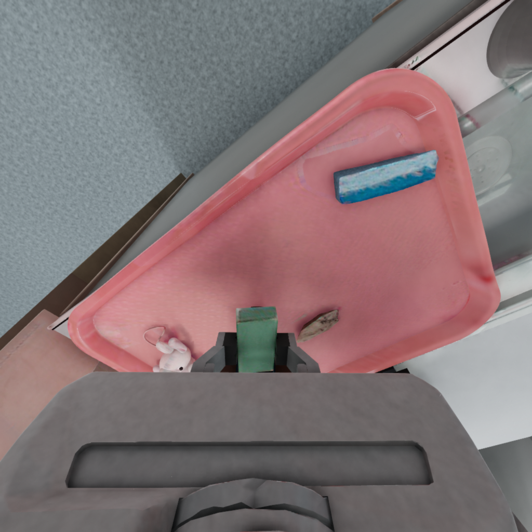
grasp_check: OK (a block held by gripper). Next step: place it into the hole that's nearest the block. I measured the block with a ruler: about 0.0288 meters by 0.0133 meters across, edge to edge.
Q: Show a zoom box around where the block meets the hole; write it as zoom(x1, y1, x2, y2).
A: zoom(210, 310, 310, 410)
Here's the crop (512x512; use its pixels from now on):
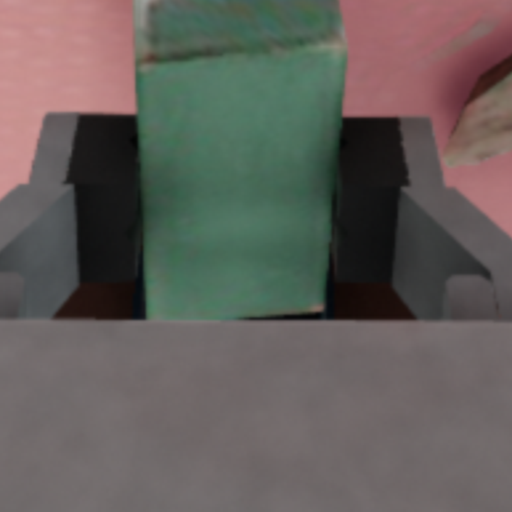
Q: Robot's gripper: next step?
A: Roll the block 6° clockwise, as seen from its rear end. Then push it straight in.
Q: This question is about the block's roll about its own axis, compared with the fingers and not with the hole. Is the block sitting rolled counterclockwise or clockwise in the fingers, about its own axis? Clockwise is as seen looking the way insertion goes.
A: counterclockwise
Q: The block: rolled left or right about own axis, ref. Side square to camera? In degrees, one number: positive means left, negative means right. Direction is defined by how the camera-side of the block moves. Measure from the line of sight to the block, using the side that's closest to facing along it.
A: -5
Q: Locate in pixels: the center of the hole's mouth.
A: (233, 293)
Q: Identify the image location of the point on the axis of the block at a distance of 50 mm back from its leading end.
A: (237, 77)
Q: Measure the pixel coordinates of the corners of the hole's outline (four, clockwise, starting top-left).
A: (145, 253), (324, 254), (327, 336), (137, 336)
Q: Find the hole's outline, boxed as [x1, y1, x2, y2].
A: [137, 253, 327, 336]
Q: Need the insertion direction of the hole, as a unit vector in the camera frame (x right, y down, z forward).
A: [-0.02, 0.83, 0.55]
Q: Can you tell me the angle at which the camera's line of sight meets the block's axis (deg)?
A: 33°
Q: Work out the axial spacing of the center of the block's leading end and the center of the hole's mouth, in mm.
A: 3.0 mm
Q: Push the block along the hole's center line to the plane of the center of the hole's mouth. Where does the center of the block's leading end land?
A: (233, 294)
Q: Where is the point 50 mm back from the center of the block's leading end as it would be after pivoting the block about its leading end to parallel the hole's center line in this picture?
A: (232, 72)
